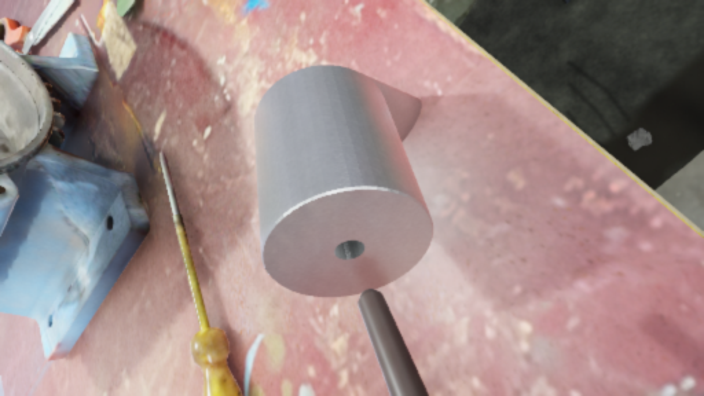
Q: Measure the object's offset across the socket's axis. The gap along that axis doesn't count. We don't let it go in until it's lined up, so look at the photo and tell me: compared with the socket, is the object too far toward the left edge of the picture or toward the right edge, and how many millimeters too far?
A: Toward the right edge, 2.2 mm
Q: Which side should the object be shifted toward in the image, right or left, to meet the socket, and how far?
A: Left, 2.2 mm
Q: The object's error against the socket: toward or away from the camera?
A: Toward
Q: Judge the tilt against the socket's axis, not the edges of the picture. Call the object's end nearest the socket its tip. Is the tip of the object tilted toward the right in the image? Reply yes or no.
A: no
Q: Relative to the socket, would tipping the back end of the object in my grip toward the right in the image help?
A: No
